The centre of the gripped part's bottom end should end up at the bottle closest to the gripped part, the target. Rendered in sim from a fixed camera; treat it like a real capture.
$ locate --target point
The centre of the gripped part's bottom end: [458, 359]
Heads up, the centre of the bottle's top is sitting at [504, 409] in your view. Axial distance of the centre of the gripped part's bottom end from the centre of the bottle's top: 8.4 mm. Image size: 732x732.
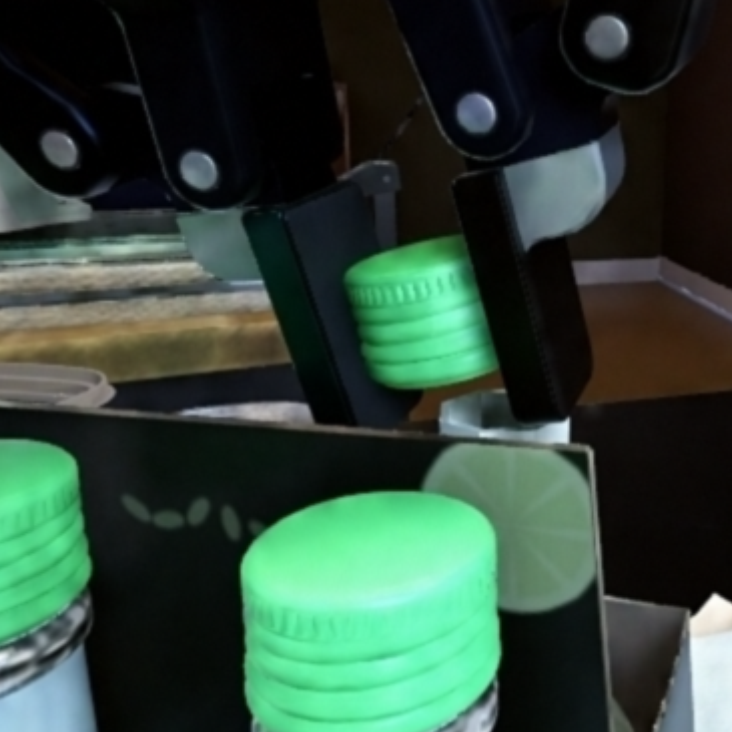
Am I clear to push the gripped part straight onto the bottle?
Not yet. Swing the gripped part's upper end 13° right, pivoting on its lower end. Shift the gripped part 7 mm right. Then slide it straight on.

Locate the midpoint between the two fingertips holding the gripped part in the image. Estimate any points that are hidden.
[469, 405]

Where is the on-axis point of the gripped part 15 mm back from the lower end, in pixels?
[433, 265]

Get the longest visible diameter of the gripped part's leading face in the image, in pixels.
174 px

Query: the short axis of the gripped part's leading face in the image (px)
46 px

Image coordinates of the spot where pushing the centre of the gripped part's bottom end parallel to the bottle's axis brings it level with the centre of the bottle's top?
[459, 411]

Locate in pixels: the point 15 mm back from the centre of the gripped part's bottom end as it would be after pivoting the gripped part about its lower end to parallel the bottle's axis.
[457, 262]
